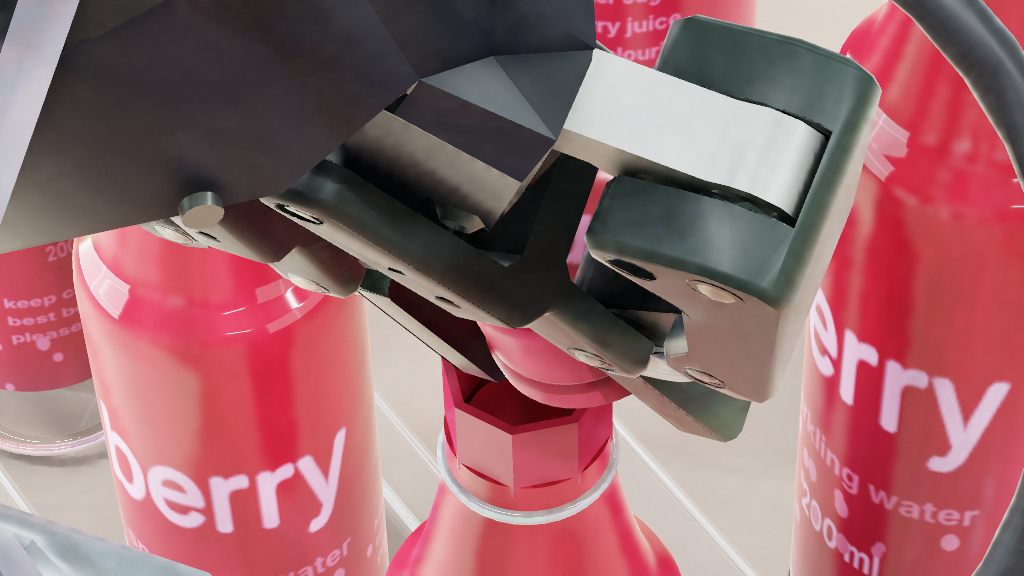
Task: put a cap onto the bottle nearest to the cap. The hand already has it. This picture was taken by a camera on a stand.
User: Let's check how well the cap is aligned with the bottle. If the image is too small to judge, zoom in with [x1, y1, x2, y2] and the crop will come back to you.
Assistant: [300, 6, 870, 576]
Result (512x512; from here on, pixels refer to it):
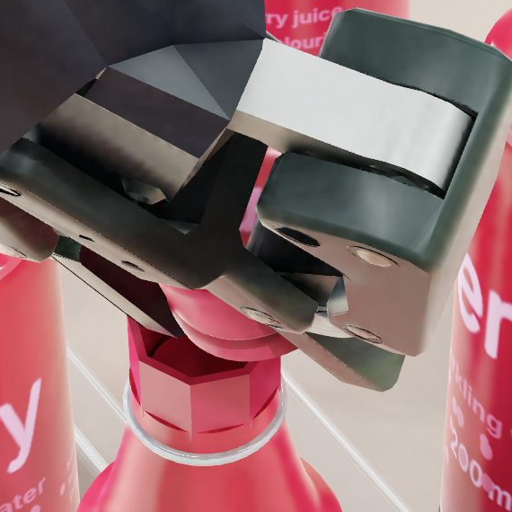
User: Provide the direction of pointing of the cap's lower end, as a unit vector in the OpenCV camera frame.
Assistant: [0.33, 0.55, 0.77]
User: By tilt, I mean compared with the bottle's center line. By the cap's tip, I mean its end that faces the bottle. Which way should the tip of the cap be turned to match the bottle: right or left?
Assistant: Left
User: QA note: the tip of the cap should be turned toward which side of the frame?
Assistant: Left
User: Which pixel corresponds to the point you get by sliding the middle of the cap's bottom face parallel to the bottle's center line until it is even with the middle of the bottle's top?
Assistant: (265, 343)
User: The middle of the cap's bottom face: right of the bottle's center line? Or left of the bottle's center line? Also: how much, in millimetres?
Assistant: Right, 9.6 mm
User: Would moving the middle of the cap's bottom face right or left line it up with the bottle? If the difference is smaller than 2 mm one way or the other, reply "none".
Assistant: Left
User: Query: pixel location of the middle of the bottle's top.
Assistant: (203, 324)
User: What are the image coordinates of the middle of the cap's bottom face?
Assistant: (265, 278)
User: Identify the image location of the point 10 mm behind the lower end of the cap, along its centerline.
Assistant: (244, 241)
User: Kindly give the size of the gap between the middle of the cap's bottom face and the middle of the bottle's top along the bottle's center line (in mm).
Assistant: 15.7 mm
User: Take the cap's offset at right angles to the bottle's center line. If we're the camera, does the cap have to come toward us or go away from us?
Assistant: away from us
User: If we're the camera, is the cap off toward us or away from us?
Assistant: toward us
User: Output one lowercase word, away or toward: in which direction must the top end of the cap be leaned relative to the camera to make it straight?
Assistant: away
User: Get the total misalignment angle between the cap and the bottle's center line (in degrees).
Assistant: 19°
